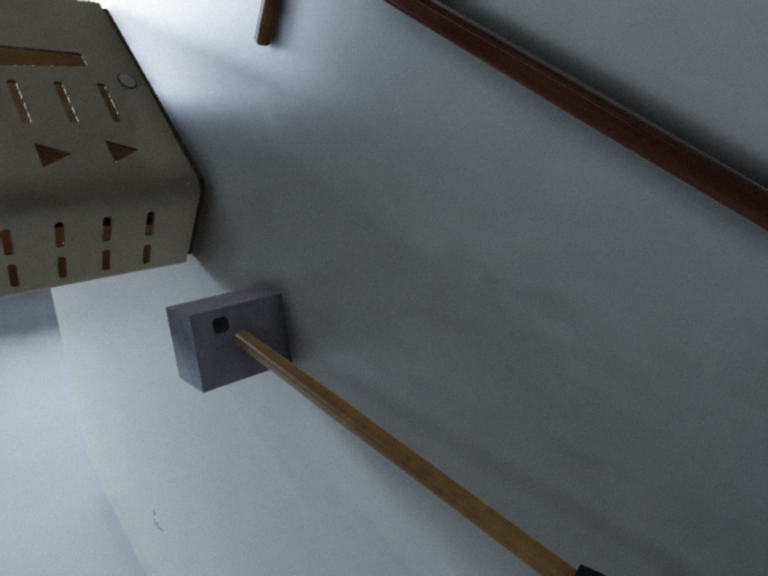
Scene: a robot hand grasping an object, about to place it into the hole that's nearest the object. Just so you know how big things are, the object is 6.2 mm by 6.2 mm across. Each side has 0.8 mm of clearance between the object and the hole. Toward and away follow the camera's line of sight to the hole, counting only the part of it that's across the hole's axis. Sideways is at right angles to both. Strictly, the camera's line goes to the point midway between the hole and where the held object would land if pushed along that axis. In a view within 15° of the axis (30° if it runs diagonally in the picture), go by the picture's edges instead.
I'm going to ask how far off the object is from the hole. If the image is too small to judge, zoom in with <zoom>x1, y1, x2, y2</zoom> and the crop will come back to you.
<zoom>180, 280, 280, 380</zoom>
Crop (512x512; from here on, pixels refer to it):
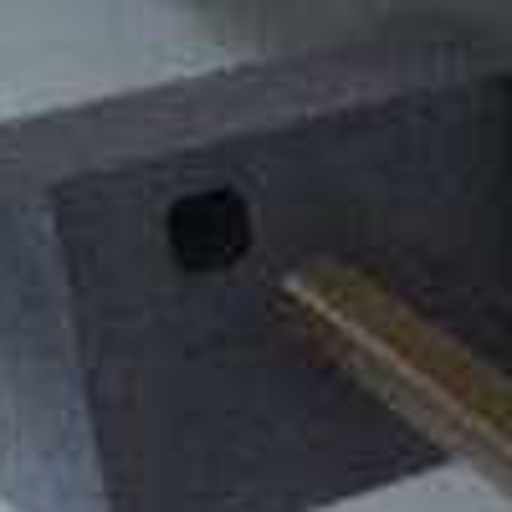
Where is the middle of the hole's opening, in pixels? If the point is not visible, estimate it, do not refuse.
(209, 231)
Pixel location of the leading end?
(313, 292)
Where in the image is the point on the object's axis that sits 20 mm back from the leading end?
(394, 352)
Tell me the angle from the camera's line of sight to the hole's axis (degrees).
24.1
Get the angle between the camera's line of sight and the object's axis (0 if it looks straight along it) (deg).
25.2
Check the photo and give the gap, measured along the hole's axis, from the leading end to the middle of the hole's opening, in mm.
12.5
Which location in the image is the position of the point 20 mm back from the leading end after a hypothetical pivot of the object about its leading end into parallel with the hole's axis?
(412, 330)
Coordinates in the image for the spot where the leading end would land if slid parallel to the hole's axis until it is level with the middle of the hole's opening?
(257, 271)
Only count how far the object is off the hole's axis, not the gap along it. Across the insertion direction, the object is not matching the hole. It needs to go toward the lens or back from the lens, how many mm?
Toward the lens, 6.1 mm.
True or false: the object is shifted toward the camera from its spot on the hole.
False
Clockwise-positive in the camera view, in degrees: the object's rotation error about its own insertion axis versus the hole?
-8.3°
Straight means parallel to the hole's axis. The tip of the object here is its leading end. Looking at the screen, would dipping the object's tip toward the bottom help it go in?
Yes
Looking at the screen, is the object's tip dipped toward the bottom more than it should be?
No
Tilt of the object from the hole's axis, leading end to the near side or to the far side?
far side
